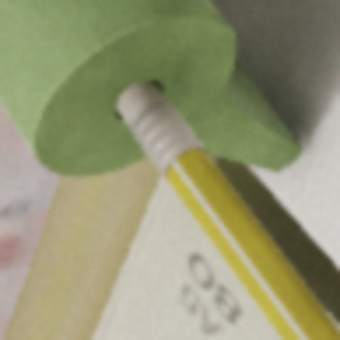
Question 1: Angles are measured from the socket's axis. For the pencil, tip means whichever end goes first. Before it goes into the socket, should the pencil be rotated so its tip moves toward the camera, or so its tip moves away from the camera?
It should be rotated so its tip moves toward the camera.

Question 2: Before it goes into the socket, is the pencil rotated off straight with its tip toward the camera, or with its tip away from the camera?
It's rotated with its tip away from the camera.

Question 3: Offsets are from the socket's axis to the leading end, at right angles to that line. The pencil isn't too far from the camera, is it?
No, it isn't.
